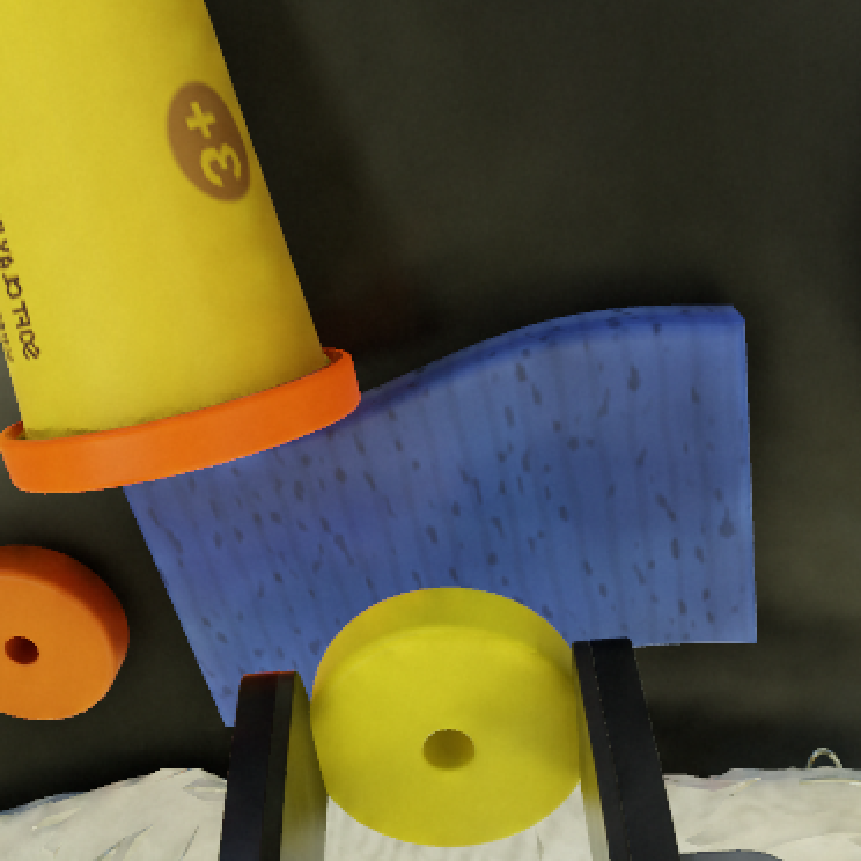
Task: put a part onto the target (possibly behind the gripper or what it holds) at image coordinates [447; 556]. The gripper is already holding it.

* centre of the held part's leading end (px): [448, 697]
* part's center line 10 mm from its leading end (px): [448, 746]
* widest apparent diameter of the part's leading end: 268 px
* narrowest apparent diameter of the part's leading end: 212 px
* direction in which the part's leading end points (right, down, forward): [0.02, -0.54, 0.84]
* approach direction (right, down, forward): [0.03, -0.55, 0.84]
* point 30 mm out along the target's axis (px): [446, 656]
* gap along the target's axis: 46 mm
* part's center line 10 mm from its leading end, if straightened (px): [447, 747]
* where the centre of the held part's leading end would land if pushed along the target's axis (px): [449, 533]

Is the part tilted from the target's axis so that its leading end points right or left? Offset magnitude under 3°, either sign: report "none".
none

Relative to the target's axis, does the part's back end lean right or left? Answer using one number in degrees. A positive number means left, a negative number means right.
-1

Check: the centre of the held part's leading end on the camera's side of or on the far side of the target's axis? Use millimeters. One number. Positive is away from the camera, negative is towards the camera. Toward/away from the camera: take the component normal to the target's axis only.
-5

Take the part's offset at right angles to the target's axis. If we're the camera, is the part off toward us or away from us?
toward us
